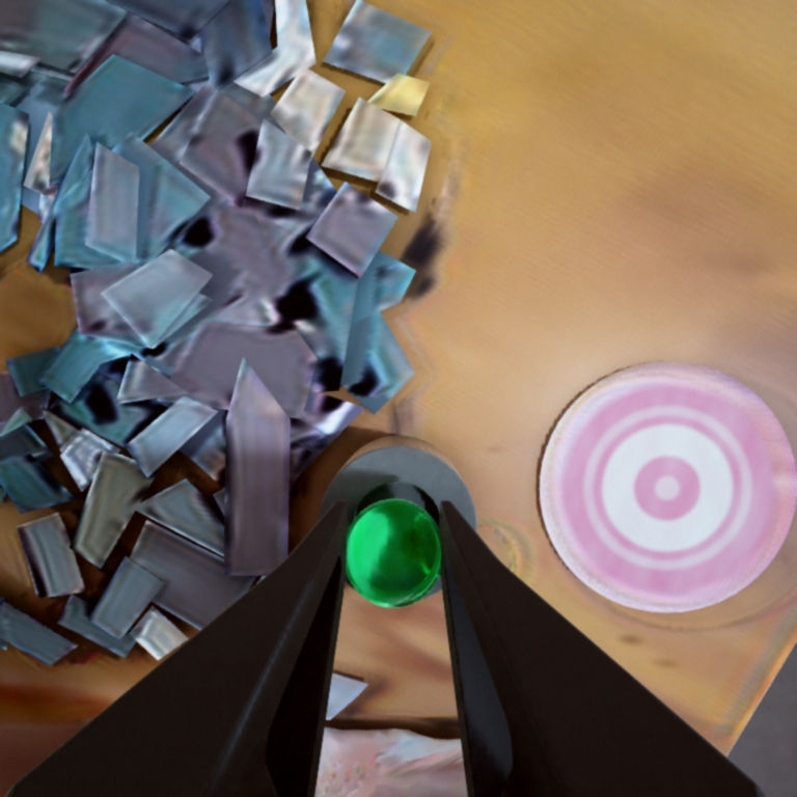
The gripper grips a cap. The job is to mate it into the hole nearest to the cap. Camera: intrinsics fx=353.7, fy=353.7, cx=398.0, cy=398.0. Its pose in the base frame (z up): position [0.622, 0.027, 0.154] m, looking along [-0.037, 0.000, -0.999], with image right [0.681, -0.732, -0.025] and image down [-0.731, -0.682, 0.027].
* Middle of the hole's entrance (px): [397, 525]
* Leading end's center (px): [394, 545]
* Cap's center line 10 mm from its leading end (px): [393, 551]
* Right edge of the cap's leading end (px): [440, 549]
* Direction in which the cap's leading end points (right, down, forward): [0.02, 0.23, 0.97]
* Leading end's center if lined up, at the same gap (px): [396, 538]
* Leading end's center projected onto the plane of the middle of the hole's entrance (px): [395, 532]

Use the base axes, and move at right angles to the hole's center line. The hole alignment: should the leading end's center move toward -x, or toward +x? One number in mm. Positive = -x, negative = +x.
-2.1

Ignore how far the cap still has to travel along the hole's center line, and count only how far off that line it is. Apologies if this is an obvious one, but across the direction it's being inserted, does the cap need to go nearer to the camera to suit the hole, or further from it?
nearer

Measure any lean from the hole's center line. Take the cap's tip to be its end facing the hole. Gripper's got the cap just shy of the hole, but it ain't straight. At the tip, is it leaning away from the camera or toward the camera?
Away

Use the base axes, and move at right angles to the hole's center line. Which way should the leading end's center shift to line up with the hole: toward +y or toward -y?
+y

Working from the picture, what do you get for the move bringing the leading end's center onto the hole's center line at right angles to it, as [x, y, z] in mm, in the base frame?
[2.1, 1.3, 0.0]

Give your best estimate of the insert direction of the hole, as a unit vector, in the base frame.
[0.00, 0.00, -1.00]
